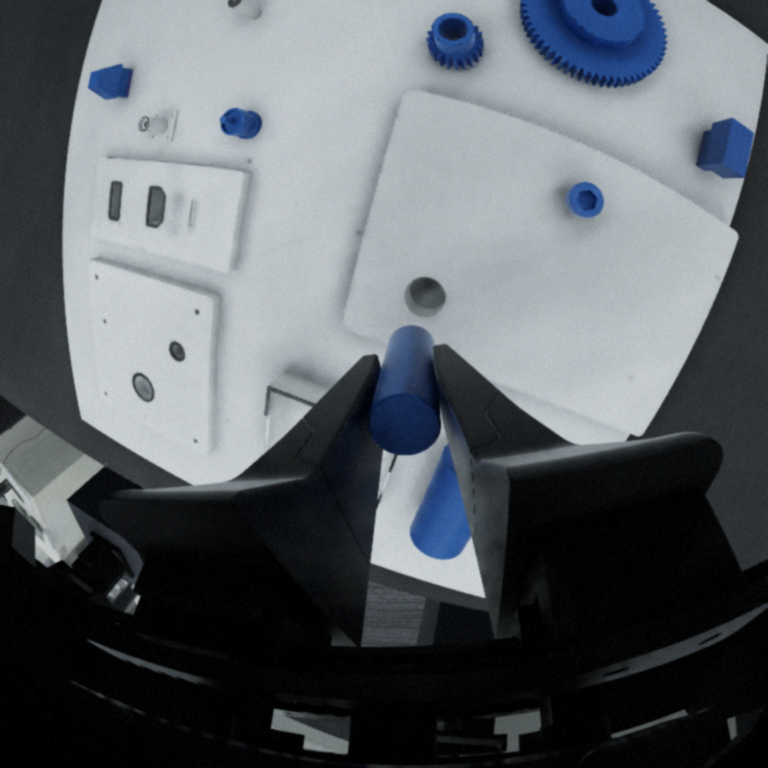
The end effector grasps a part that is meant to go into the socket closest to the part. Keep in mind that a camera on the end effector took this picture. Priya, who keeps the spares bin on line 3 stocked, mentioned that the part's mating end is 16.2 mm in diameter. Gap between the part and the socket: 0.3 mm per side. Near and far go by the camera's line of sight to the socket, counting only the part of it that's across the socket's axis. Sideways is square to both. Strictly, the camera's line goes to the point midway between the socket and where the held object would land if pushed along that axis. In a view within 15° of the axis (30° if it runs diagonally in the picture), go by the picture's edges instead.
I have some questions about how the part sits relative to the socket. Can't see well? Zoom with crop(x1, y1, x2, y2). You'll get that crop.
crop(310, 250, 530, 470)
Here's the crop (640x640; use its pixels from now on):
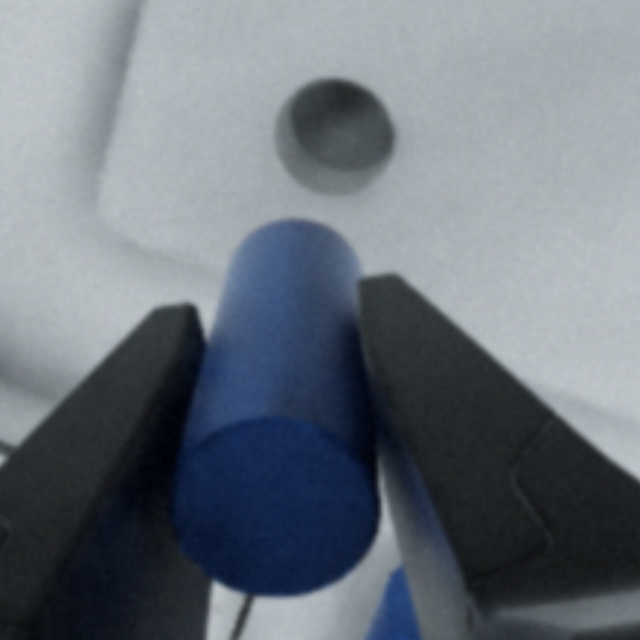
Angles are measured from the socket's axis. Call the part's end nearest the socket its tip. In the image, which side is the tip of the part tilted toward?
Left
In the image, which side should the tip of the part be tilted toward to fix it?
Right
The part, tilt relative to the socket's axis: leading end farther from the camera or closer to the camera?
farther
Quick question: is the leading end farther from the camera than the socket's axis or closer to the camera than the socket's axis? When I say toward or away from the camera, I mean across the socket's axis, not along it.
farther
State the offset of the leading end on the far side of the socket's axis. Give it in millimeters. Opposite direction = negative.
9
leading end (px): [294, 284]
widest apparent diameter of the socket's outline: 121 px
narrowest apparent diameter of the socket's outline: 115 px
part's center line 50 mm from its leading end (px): [283, 512]
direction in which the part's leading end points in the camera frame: [0.08, -0.43, 0.90]
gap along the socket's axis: 33 mm
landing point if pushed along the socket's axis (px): [333, 203]
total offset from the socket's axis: 10 mm
